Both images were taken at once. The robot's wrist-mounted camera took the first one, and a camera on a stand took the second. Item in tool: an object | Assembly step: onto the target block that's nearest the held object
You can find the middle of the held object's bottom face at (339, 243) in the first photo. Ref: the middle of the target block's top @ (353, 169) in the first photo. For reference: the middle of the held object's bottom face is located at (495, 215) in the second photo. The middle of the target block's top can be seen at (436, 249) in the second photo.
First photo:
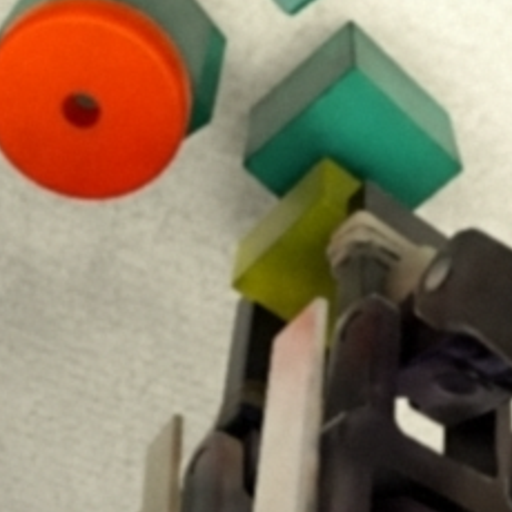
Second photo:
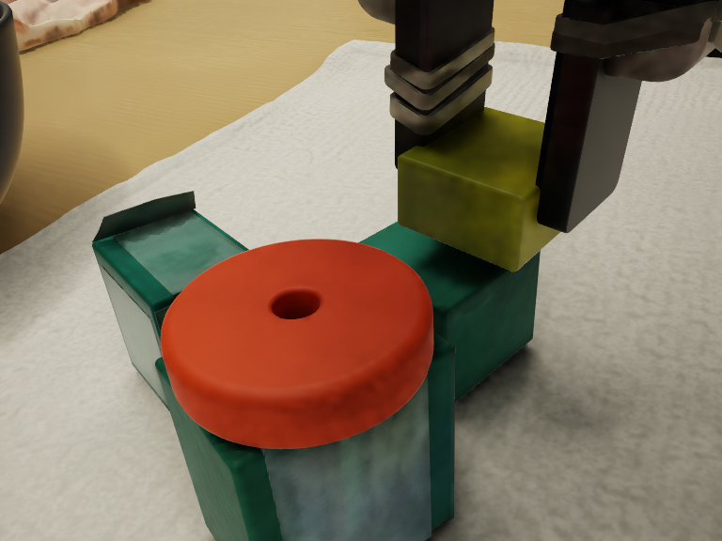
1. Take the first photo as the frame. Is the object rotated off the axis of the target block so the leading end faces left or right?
right
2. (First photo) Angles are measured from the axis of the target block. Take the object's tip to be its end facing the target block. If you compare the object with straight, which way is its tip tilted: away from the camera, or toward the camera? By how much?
Toward the camera, 2 degrees
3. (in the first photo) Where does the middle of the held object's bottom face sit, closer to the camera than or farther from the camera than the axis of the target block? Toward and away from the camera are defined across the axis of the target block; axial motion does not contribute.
farther
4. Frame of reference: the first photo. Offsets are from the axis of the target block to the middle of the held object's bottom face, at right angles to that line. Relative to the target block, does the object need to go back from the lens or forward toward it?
Forward toward the lens, 11 mm.
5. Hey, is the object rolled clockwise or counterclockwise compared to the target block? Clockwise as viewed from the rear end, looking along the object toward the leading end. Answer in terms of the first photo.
counterclockwise
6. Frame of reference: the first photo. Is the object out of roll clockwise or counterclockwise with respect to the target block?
counterclockwise
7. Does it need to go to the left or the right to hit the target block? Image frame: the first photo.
right
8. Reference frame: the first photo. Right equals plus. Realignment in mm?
3 mm
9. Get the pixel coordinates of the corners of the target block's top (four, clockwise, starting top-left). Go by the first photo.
(239, 167), (354, 65), (466, 171), (352, 264)
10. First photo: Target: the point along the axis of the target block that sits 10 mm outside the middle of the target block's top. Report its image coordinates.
(355, 195)
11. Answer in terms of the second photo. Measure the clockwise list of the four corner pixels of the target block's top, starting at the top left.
(330, 255), (430, 200), (543, 243), (444, 312)
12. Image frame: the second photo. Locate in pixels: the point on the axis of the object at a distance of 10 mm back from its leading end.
(499, 170)
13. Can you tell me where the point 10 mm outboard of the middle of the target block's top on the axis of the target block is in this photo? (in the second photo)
(436, 206)
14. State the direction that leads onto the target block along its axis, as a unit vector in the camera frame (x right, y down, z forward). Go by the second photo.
[0.07, 0.84, 0.54]
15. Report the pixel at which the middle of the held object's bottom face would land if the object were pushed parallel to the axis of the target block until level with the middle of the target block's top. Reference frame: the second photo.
(493, 253)
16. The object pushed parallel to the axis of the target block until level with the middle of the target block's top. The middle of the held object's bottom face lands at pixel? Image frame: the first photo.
(338, 219)
